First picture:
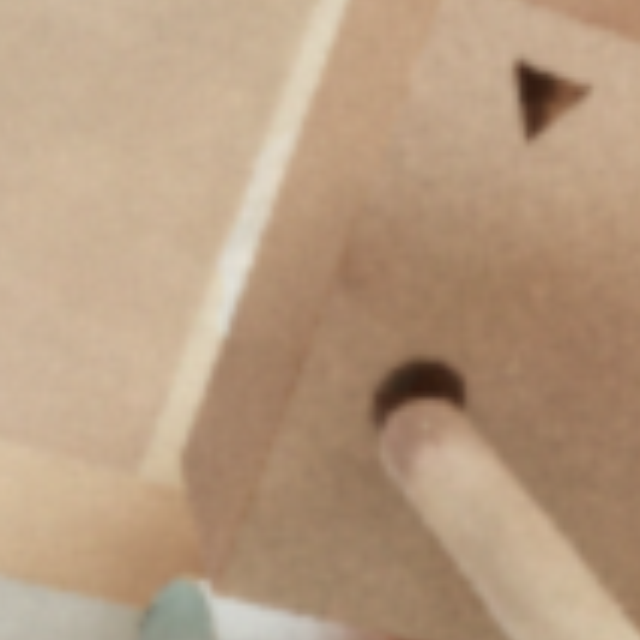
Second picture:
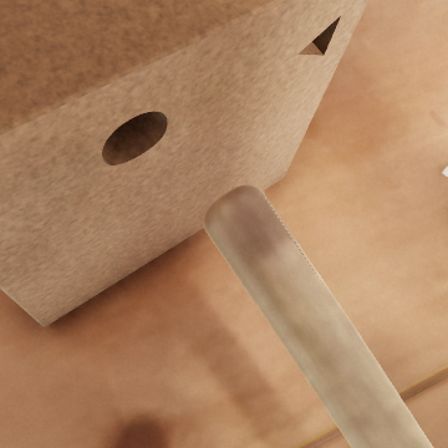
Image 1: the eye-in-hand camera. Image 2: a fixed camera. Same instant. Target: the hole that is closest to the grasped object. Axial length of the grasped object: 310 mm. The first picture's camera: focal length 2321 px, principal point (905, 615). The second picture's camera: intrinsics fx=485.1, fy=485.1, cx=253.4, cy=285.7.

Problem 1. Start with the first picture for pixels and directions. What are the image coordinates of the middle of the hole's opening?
(420, 406)

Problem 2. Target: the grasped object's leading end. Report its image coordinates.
(415, 429)

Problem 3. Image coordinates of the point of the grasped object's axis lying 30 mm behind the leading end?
(505, 548)

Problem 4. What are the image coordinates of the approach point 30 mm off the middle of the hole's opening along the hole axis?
(465, 507)

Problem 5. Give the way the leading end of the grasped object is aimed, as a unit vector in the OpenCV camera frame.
[-0.50, -0.52, 0.69]

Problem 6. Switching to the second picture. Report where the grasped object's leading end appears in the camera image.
(223, 195)

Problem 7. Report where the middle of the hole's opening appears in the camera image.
(135, 139)

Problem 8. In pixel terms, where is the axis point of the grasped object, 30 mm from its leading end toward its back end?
(324, 344)

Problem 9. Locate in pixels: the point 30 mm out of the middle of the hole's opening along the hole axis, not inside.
(235, 270)

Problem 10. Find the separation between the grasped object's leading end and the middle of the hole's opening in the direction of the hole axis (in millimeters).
19.7 mm

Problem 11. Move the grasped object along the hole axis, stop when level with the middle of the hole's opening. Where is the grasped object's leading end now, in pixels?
(155, 107)

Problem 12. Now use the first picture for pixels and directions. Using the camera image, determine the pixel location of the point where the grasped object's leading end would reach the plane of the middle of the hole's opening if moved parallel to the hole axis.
(388, 366)

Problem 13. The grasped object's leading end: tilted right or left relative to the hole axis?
left

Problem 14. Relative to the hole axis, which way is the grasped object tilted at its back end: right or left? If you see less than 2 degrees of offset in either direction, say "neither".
right

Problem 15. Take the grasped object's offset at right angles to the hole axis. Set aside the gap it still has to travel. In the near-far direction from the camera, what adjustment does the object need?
Move it farther from the camera.

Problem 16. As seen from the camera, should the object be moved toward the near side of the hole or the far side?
far

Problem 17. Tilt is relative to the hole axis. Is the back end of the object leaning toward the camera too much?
No

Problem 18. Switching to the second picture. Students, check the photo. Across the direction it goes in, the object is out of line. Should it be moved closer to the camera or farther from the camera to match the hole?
Farther

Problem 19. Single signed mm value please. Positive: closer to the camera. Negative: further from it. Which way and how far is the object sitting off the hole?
4.4

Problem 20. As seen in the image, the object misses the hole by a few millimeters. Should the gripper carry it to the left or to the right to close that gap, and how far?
To the left, 6.1 mm

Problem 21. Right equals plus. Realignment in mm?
-6.1 mm
